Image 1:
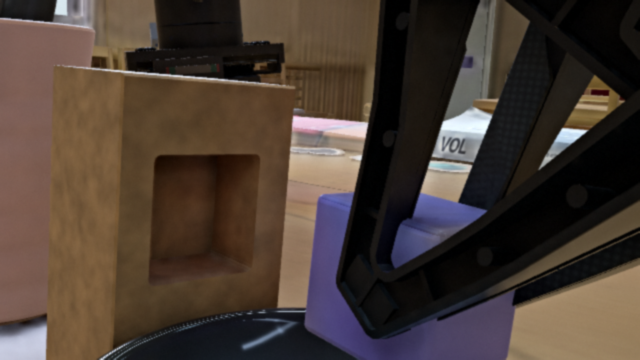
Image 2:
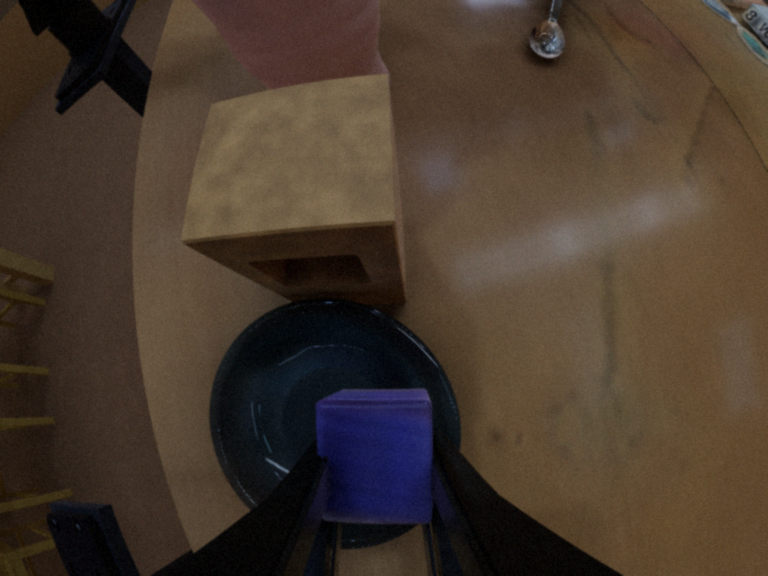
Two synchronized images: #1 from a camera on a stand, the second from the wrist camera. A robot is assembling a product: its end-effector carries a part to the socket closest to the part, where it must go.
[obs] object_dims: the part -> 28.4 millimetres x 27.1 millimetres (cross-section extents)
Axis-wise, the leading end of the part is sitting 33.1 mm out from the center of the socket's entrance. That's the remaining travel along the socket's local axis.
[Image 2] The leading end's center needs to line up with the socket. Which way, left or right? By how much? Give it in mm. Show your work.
Leading end at (378, 394), socket at (315, 273)
Gap along the axis ≈ 33.1 mm
Pushed straight in, it lands at (375, 272)
Its miss has a component of 60.2 px right
Scale that way ≈ 3.61 px/mm
Offset = 60.2 / 3.61 = 16.7 mm
Answer: 16.7 mm left
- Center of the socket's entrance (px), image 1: (207, 217)
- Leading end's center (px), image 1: (356, 255)
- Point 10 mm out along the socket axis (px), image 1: (231, 227)
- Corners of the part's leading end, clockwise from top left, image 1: (314, 192), (406, 187), (390, 308), (300, 329)
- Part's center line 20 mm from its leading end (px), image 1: (428, 284)
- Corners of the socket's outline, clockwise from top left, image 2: (245, 261), (356, 254), (372, 282), (286, 286)
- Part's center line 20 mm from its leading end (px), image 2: (379, 465)
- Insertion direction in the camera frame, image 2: [-0.03, -0.98, 0.21]
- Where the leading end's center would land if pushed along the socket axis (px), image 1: (263, 221)
